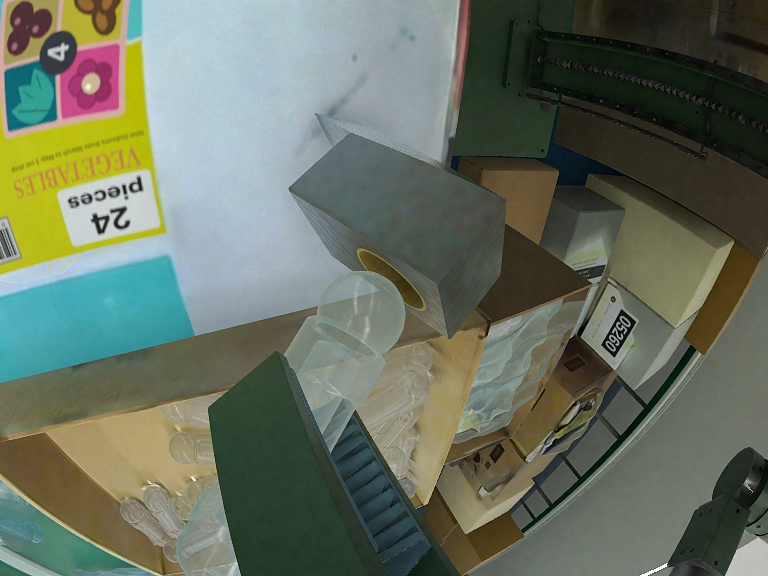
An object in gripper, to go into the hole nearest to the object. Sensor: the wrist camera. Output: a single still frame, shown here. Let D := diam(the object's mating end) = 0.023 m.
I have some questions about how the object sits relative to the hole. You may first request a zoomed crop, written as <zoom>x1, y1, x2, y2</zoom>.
<zoom>210, 120, 470, 380</zoom>
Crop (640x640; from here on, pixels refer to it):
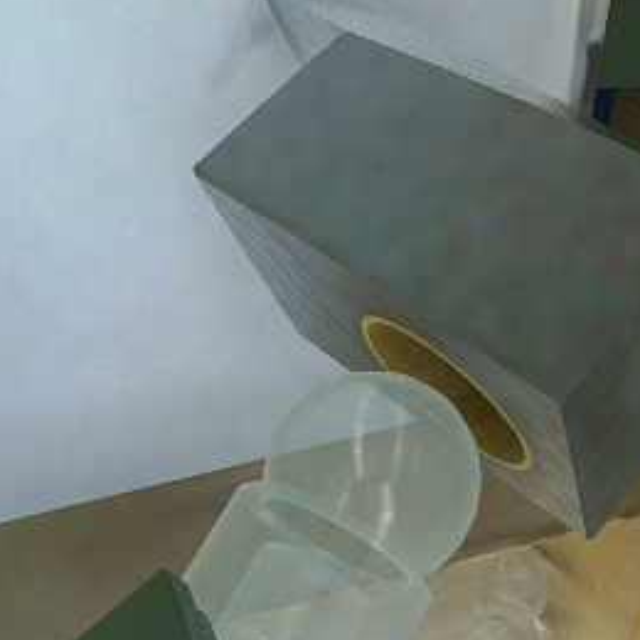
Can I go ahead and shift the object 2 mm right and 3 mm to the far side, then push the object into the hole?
No. Tilt the object's rear end 11° left and 10° to the far side, pivoting on its leading end. Then make that move, and slide it straight in.
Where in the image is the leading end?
(423, 393)
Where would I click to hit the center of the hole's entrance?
(444, 395)
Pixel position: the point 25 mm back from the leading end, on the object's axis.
(310, 587)
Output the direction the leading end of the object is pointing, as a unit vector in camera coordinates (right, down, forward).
[0.46, -0.80, 0.37]
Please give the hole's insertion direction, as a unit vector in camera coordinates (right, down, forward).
[0.65, -0.73, 0.21]
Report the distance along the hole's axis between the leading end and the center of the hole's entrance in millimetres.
2 mm
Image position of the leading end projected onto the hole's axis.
(432, 409)
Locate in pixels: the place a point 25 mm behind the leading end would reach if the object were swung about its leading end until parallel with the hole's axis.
(272, 563)
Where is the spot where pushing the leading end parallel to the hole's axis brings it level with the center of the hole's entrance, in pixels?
(436, 379)
